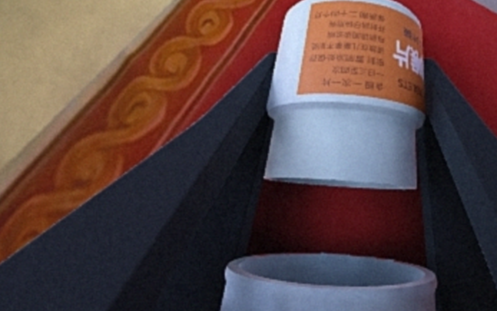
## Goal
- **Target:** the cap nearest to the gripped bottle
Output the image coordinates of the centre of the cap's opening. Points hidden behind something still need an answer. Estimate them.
(332, 266)

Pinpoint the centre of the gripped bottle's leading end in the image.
(340, 183)

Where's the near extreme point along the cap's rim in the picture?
(331, 286)

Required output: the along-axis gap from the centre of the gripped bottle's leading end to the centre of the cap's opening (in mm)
15 mm

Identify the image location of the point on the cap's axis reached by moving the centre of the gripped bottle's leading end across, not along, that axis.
(339, 183)

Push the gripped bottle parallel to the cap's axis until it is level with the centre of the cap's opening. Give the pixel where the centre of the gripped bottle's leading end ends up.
(334, 265)

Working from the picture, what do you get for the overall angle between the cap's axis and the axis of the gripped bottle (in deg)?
0 deg
